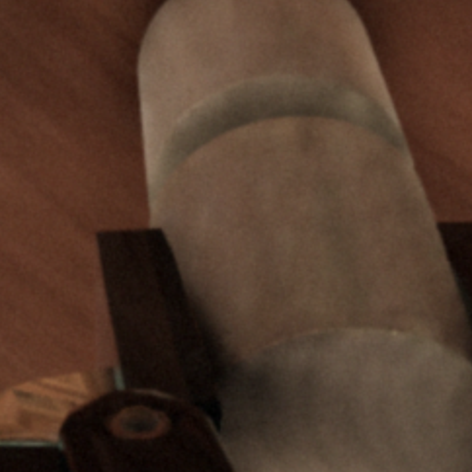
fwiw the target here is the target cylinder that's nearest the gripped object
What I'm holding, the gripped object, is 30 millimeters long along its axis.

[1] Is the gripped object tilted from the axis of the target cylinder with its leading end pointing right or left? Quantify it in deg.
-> left, 2 degrees
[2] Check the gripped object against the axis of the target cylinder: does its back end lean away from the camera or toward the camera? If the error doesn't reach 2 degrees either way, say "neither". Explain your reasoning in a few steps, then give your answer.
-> Leading end at [286, 226]
20 mm back along its center line: [323, 365]
If it were straight, that would be at [313, 348]
The difference has a component of 19.4 px away from the camera
At about 8.76 px/mm, that's 19.4 / 8.76 = 2.2 mm
Its back end leans asin(2.2 / 20) = 6° that way, so its leading end points toward the camera
Final answer: away
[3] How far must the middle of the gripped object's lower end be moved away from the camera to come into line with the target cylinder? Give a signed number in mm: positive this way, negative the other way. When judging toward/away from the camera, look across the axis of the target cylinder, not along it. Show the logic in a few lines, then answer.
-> Leading end at [286, 226], target cylinder at [281, 193]
Gap along the axis ≈ 8.6 mm
Pushed straight on, it lands at [277, 181]
Its miss has a component of 12.3 px toward the camera
Scale that way ≈ 7.86 px/mm
Offset = 12.3 / 7.86 = 1.6 mm
Final answer: +1.6
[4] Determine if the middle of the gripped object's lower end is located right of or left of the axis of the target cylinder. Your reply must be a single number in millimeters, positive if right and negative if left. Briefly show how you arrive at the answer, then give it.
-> Leading end at [286, 226], target cylinder at [281, 193]
Gap along the axis ≈ 8.6 mm
Pushed straight on, it lands at [277, 181]
Its miss has a component of 2.1 px left
Scale that way ≈ 9.32 px/mm
Offset = 2.1 / 9.32 = 0.2 mm
Final answer: -0.2
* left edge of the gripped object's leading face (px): [151, 254]
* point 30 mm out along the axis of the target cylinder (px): [320, 371]
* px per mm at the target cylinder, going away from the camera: 7.8
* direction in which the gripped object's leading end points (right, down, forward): [-0.02, -0.49, 0.87]
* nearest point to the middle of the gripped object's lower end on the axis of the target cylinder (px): [291, 238]
